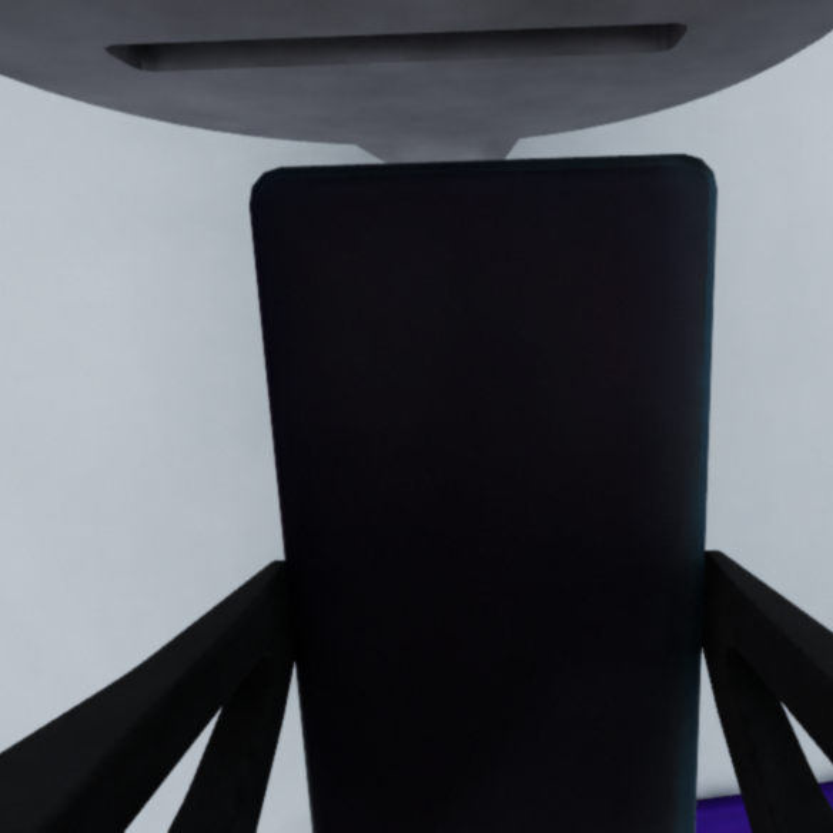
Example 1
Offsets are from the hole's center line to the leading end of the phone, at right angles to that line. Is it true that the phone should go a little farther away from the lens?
No
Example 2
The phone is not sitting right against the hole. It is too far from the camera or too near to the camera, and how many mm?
Too far from the camera, by 13 mm.
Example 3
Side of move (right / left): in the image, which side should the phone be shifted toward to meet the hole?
Left
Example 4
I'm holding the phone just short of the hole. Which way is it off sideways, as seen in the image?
Right.
